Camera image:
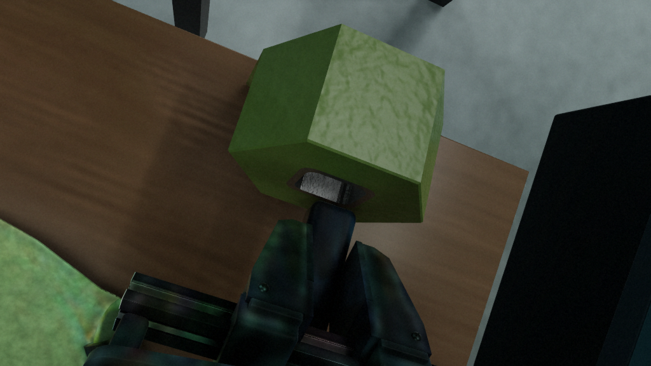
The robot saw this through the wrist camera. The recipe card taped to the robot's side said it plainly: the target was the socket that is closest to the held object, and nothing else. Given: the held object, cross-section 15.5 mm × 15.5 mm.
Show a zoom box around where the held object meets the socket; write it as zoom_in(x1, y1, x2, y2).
zoom_in(260, 150, 420, 310)
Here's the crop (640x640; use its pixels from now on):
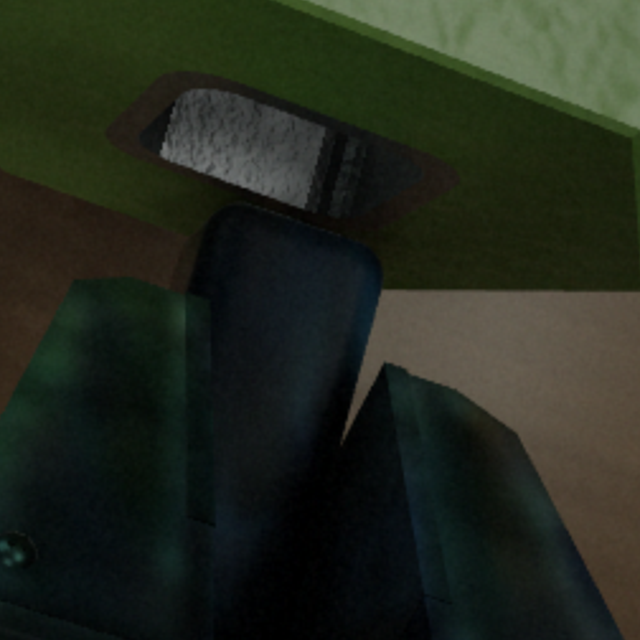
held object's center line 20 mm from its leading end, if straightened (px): (226, 464)

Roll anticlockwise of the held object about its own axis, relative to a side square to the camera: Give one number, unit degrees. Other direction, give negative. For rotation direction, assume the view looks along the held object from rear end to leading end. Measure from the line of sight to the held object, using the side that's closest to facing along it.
-11.4
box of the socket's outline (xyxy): [126, 79, 439, 224]

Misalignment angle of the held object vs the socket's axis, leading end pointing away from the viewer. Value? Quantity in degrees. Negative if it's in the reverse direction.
-0.3
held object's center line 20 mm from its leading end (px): (223, 464)
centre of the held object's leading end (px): (287, 236)
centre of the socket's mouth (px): (276, 156)

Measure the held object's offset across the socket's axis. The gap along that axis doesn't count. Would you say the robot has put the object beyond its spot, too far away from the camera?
Yes
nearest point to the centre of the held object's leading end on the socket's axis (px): (269, 182)
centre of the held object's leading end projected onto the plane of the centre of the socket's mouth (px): (294, 212)
